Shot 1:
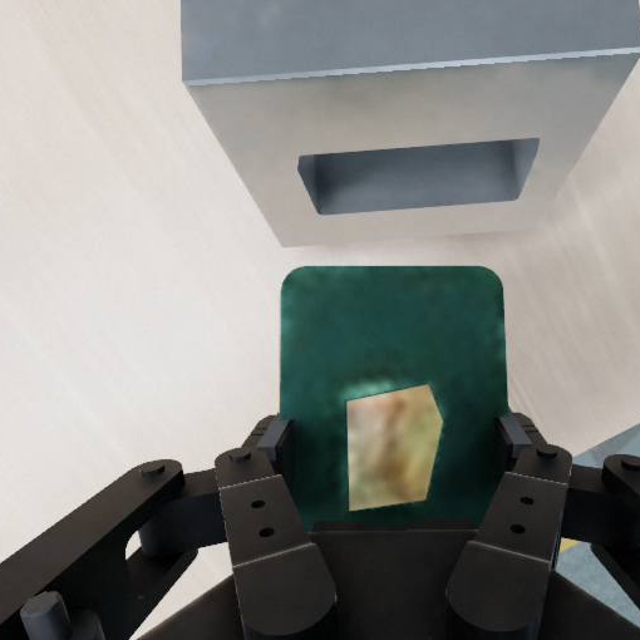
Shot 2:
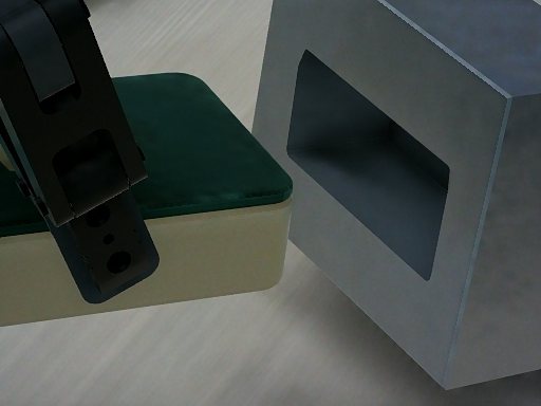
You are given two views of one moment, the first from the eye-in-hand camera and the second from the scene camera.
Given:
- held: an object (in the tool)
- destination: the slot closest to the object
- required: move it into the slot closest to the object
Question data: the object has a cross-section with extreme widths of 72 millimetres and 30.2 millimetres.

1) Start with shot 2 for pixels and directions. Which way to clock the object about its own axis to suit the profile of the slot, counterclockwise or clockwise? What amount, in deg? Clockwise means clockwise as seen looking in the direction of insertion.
counterclockwise, 1 degree
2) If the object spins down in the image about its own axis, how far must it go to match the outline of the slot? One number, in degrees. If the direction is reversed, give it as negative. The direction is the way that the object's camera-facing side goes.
-1
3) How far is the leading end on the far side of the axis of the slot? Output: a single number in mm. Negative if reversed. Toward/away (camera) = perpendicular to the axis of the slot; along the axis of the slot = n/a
+13
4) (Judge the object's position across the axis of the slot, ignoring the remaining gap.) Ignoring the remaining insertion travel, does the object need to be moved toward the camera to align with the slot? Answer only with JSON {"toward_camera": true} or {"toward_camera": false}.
{"toward_camera": true}
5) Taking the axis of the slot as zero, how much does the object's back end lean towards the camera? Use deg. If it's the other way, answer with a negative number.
-3
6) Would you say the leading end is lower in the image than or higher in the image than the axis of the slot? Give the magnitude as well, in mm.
higher, 1 mm
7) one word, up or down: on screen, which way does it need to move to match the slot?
down
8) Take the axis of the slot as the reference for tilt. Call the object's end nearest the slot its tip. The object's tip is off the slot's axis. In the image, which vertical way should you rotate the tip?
Up
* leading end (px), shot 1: (391, 278)
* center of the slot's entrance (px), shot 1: (417, 180)
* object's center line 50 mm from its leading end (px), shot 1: (393, 424)
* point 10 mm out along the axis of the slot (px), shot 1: (420, 208)
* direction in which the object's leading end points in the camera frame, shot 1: [-0.02, -0.99, 0.13]
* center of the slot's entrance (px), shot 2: (363, 160)
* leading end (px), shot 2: (242, 173)
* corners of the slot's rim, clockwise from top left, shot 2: (302, 45), (453, 170), (428, 283), (283, 152)
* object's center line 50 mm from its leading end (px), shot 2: (75, 192)
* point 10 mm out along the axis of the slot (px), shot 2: (333, 165)
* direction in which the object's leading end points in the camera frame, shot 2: [0.88, -0.11, 0.46]
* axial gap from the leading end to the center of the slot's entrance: 32 mm
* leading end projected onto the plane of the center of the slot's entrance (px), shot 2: (338, 159)
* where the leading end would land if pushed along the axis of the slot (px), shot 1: (384, 192)
